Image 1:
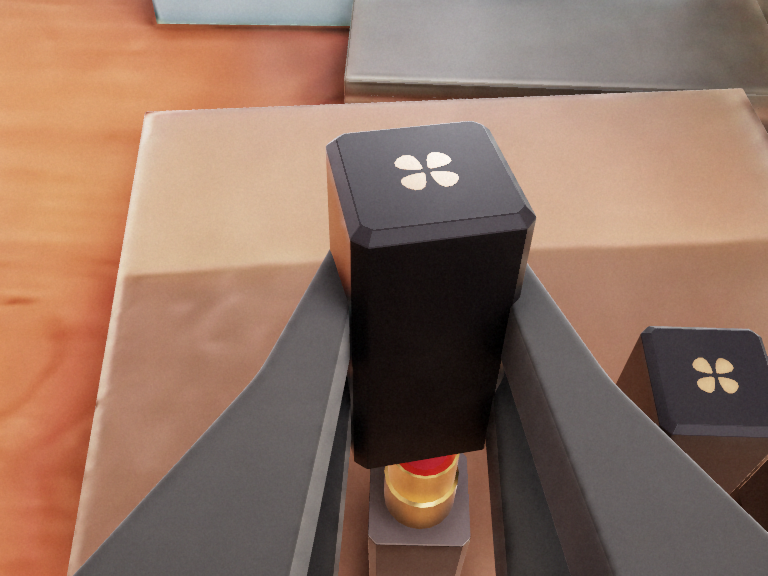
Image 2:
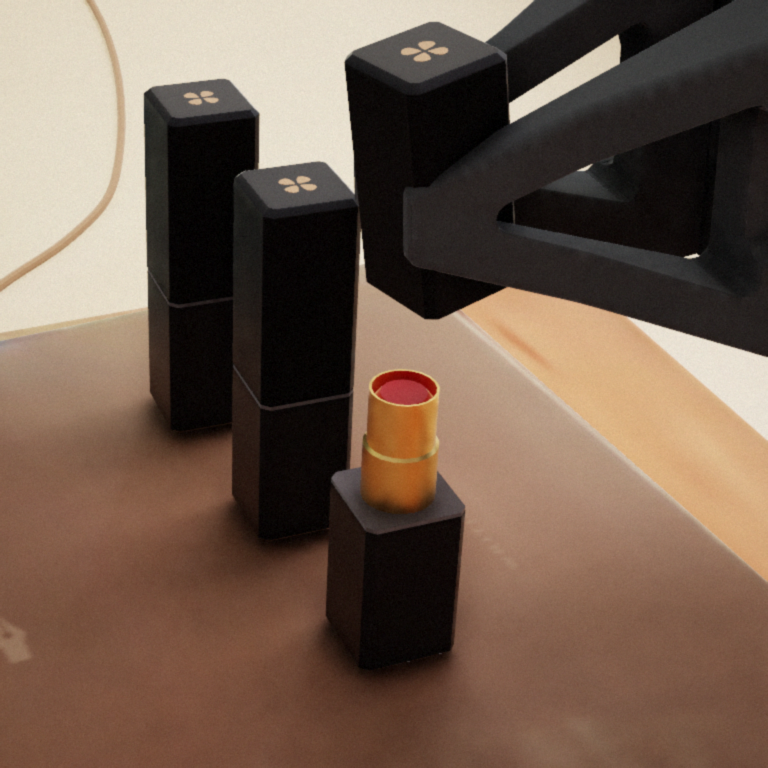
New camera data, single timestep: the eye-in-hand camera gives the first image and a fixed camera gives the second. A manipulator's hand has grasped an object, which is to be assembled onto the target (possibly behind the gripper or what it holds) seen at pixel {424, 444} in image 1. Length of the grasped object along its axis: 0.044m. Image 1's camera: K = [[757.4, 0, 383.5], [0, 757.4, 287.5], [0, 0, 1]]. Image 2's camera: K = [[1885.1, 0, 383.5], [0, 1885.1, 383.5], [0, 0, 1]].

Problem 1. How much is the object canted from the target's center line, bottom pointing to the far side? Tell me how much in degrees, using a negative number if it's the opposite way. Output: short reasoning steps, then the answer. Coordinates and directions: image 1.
Bottom at [409, 402]
30 mm back along its center line: [420, 260]
If it were straight, that would be at [417, 284]
The difference has a component of 25.6 px to the far side
At about 6.27 px/mm, that's 25.6 / 6.27 = 4.1 mm
Its top leans asin(4.1 / 30) = 8° that way, so its bottom points to the near side
Final answer: -8
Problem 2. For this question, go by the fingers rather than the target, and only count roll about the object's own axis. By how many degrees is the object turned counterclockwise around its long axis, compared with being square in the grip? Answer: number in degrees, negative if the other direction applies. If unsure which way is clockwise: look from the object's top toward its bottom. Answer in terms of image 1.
+13
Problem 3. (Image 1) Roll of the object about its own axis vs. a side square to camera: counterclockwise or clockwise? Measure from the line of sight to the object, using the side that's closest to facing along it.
counterclockwise
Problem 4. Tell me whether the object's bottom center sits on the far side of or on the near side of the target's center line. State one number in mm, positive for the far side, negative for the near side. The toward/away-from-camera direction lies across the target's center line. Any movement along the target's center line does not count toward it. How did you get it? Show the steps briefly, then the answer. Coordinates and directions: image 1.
Image 1: bottom at [409, 402], target at [424, 444]
Image 2: bottom at [441, 278], target at [404, 387]
Let g be the gap along the axis, d the offset away from image 1's camera, and s the offset to the right in image 1
s ≈ -3.1 mm
In image 1 it looks 6.1 mm out along the axis: 0.43 g + 0.9 d + 0.02 s = 6.1
In image 2 it looks 19.7 mm out along the axis: 0.85 g - 0.19 d + 0.49 s = 19.7
Solving: g = 23.9 mm, d = -4.6 mm
Final answer: -4.6
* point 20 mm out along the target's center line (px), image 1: [430, 390]
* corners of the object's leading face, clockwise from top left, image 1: [333, 360], [456, 342], [494, 447], [355, 471]
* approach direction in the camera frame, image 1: [-0.01, 0.60, 0.80]
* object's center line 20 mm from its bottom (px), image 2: [434, 179]
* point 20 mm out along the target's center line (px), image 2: [410, 292]
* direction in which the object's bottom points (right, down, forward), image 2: [0.08, 0.83, 0.56]
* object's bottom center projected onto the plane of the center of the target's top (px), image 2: [433, 392]
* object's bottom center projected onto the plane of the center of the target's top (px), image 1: [405, 466]
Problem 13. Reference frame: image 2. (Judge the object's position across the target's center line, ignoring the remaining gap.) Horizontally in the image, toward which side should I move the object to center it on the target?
The left.
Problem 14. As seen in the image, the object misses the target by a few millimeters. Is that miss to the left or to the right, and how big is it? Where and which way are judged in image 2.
To the right, 5.5 mm
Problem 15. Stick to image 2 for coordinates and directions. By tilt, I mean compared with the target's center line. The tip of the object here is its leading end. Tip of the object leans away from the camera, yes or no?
Yes
